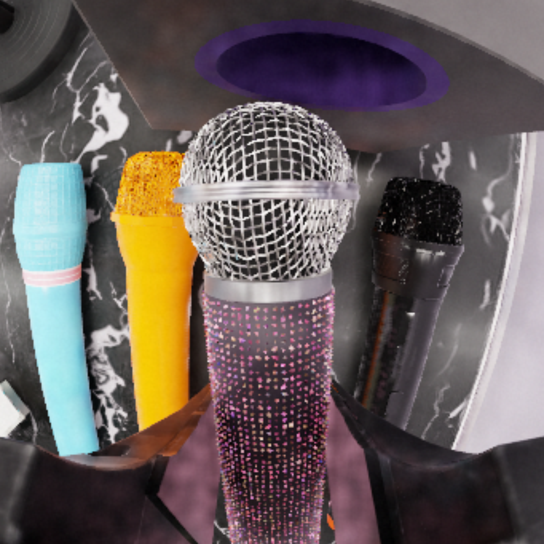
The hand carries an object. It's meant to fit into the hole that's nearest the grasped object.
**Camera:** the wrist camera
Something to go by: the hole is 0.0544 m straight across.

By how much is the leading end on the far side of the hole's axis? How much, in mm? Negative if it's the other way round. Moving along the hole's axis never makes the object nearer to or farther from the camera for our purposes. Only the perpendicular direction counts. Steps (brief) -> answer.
Leading end at (265, 104), hole at (321, 77)
Gap along the axis ≈ 6.5 mm
Pushed straight in, it lands at (267, 84)
Its miss has a component of 11.1 px to the far side
Scale that way ≈ 1.14 px/mm
Offset = 11.1 / 1.14 = 9.7 mm
=> 9.7

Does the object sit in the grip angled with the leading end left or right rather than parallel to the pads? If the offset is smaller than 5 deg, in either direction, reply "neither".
neither

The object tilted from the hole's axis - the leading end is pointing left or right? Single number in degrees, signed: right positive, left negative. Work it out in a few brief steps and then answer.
Leading end at (265, 104)
50 mm back along its center line: (267, 275)
If it were straight, that would be at (250, 275)
The difference has a component of 17.1 px right
At about 3.42 px/mm, that's 17.1 / 3.42 = 5.0 mm
Its rear end leans asin(5.0 / 50) = 6° that way, so its leading end points left
=> -6

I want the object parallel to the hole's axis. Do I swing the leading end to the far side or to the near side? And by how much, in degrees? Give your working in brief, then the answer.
If it were straight, the object would be seen about 75° from end-on
It's seen about 75° from end-on
Its rear end leans 75 - 75 = 0°
=> 0 deg
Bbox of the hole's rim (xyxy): [215, 32, 427, 106]
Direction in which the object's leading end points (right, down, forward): [-0.01, -0.96, -0.29]
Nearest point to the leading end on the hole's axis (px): (319, 100)
